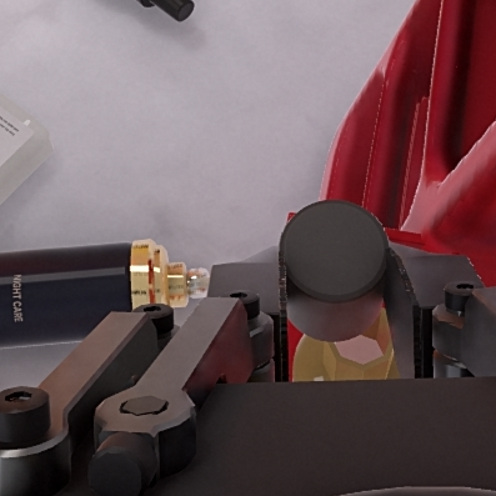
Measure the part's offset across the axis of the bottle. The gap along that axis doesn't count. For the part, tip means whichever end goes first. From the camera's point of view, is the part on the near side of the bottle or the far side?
The near side.
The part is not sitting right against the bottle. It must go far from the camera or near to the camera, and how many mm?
Far from the camera, by 4.4 mm.
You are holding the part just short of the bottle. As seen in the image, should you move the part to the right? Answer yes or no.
Yes
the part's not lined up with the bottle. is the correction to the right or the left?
to the right
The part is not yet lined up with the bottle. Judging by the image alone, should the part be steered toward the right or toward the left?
Toward the right
